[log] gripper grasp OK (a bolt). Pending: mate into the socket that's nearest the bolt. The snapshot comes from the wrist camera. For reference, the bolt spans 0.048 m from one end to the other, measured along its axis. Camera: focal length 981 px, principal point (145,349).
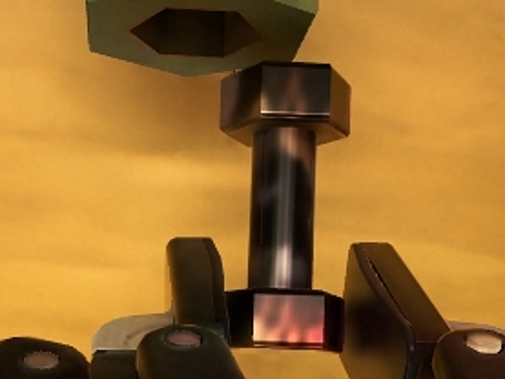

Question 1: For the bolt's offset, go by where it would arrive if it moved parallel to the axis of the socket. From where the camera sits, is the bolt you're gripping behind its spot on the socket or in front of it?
Behind
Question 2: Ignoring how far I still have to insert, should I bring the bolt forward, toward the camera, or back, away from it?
I should bring it forward.
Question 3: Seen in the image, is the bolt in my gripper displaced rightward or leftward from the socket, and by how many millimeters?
Rightward, 15.9 mm
